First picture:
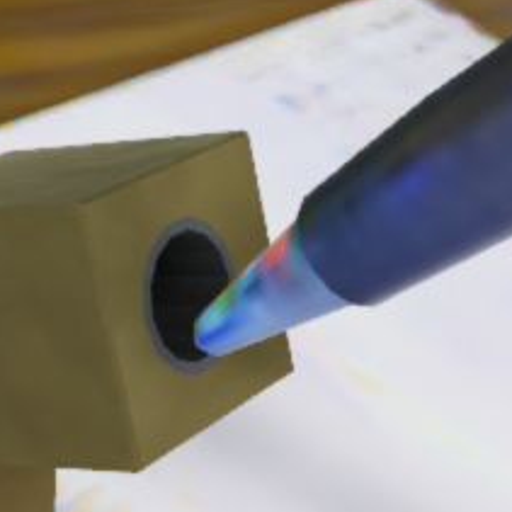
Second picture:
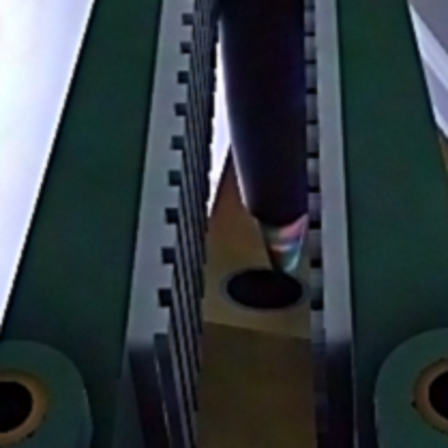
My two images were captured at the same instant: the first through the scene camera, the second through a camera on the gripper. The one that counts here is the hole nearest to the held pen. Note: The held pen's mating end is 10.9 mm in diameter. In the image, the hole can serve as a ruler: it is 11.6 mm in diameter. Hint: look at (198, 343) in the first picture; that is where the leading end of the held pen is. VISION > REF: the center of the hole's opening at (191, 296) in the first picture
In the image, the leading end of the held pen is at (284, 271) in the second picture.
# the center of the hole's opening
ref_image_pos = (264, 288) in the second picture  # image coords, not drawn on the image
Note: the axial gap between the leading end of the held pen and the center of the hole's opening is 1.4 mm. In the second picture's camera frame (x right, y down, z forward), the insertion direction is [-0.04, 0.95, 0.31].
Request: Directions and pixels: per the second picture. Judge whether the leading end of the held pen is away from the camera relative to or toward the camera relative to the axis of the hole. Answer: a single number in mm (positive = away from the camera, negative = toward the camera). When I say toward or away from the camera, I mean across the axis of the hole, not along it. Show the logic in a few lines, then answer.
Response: The second picture: leading end at (284, 271), hole at (264, 288)
The first picture: leading end at (198, 343), hole at (191, 296)
Let g be the gap along the axis, d the offset away from the second picture's camera, and s the offset to the right in the second picture
s ≈ 2.9 mm
In the second picture it looks 2.7 mm out along the axis: 0.87 g + 0.5 d = 2.7
In the first picture it looks 4.1 mm across the axis (down is positive): 0.87 d + 0.49 s = 4.1
Solving: g = 1.3 mm, d = 3.1 mm
=> 3.1
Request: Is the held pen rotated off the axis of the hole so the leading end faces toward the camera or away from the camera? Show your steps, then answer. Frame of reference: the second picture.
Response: If it were straight, the held pen would be seen about 61° from end-on
It's seen about 35° from end-on
Its tail end leans 61 - 35 = 26° toward the camera, so its leading end points away from the camera
=> away
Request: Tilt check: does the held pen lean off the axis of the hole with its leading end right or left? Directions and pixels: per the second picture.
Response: right
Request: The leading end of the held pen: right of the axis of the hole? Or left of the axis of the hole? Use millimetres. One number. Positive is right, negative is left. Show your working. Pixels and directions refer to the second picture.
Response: Leading end at (284, 271), hole at (264, 288)
Gap along the axis ≈ 1.4 mm
Pushed straight in, it lands at (284, 279)
Its miss has a component of 19.1 px right
Scale that way ≈ 6.67 px/mm
Offset = 19.1 / 6.67 = 2.9 mm
=> 2.9
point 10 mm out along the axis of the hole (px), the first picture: (288, 294)
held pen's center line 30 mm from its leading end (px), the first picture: (453, 176)
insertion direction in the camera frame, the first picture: [-0.79, 0.01, 0.61]
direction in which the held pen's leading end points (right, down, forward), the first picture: [-0.61, 0.42, 0.67]
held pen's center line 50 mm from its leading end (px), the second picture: (266, 38)
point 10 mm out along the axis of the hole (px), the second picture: (267, 228)
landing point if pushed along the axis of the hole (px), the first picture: (185, 343)
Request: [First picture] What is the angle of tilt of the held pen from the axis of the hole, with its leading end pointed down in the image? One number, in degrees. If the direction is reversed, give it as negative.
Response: 25
